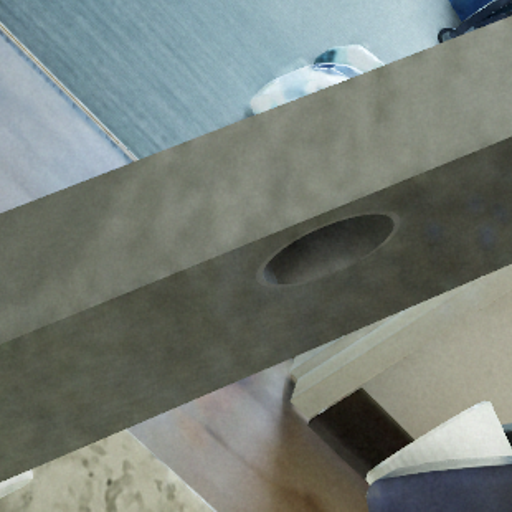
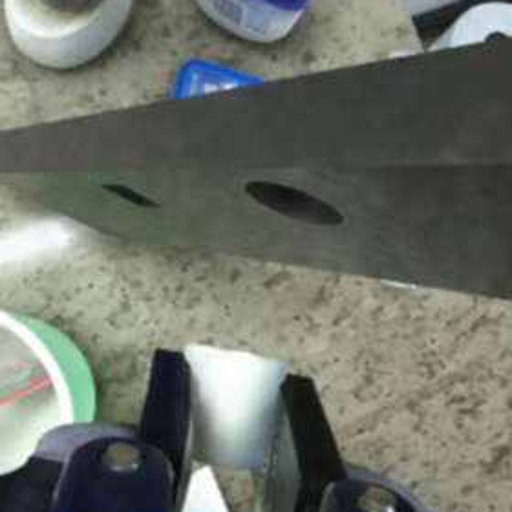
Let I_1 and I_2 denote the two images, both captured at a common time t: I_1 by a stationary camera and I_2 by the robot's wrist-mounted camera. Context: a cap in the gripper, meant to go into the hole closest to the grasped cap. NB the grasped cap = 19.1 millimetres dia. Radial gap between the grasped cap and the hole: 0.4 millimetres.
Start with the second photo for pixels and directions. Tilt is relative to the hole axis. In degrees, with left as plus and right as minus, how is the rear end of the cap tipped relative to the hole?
-10°
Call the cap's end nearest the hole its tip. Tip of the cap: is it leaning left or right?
Left.
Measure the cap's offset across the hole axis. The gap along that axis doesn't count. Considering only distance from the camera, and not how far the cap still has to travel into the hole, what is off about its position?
It is too close to the camera
